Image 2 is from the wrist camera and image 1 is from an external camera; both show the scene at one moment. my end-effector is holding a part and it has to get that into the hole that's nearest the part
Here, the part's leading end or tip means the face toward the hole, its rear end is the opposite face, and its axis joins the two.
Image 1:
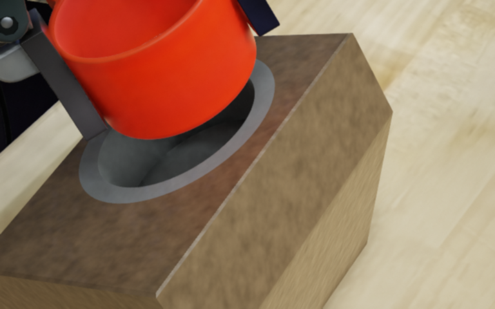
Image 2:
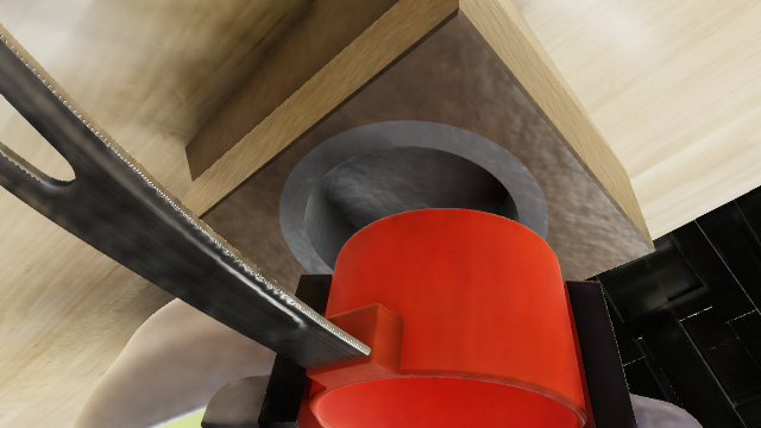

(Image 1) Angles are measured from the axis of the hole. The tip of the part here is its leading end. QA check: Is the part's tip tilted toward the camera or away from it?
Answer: The tip is tilted 9° away from the camera.
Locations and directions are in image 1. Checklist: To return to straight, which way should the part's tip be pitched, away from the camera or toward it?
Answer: The tip should be pitched 9° toward the camera.
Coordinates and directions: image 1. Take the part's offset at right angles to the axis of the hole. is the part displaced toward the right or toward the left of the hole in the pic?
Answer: toward the right
